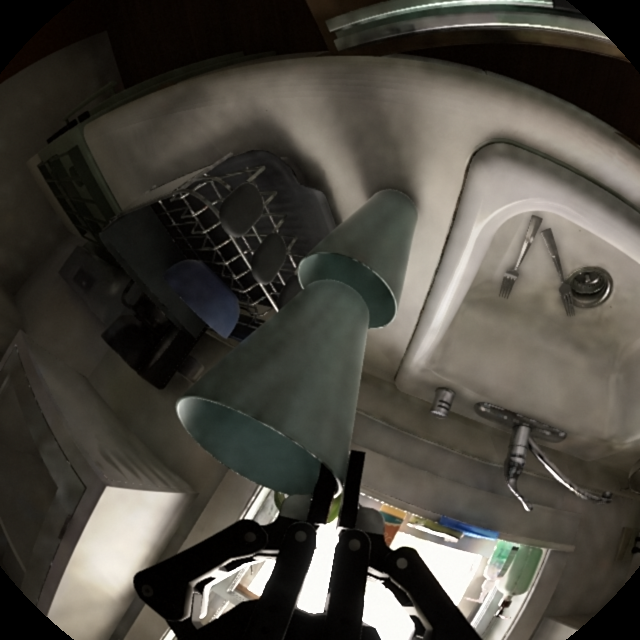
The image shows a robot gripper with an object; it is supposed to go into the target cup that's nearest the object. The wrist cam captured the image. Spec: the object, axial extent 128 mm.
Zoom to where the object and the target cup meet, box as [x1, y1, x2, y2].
[120, 130, 460, 470]
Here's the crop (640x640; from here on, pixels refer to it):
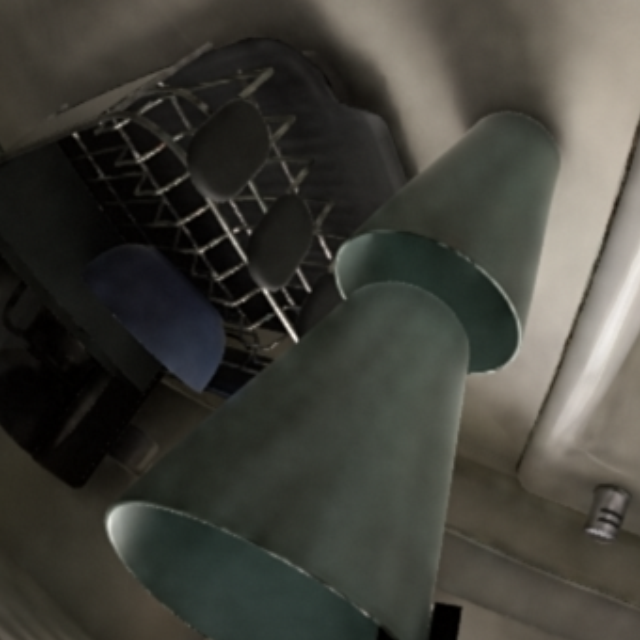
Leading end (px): (401, 340)
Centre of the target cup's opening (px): (423, 309)
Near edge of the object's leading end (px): (430, 290)
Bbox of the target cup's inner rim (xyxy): [337, 231, 517, 372]
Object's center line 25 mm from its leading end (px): (381, 376)
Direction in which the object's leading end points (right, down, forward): [0.34, -0.56, 0.75]
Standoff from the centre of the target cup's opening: 19.3 mm
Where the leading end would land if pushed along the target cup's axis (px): (421, 307)
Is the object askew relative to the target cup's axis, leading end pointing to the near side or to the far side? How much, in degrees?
22° to the far side
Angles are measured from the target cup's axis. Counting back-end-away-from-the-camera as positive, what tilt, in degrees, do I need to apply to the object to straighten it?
22 degrees
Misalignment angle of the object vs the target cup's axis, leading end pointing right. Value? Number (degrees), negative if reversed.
-1
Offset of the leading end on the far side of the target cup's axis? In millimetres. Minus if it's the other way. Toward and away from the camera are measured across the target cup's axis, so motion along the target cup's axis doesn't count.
-0.5
